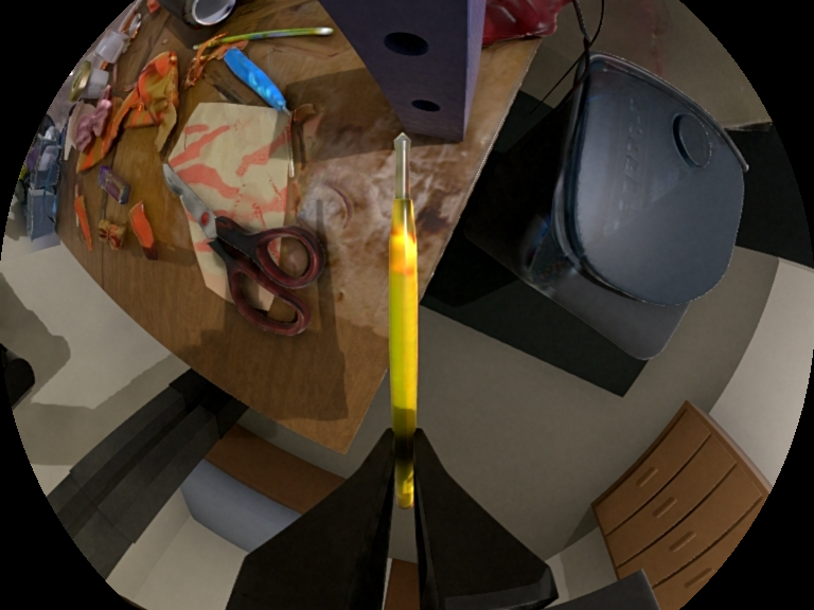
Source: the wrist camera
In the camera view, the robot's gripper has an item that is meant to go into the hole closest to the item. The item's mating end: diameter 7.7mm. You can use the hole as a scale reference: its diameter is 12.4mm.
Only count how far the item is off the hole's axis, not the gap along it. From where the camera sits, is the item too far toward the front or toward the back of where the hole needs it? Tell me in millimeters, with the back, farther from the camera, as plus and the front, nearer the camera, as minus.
+3 mm
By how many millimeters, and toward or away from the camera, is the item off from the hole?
3 mm away from the camera.
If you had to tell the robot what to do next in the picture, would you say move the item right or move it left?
I'd say move it left.
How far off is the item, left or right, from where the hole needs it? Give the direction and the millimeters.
5 mm right
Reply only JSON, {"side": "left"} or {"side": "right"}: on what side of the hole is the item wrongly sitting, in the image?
{"side": "right"}
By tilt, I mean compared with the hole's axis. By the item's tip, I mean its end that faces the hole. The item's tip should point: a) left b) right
b
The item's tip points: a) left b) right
a
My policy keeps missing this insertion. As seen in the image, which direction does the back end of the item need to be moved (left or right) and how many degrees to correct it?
Left, 12 degrees
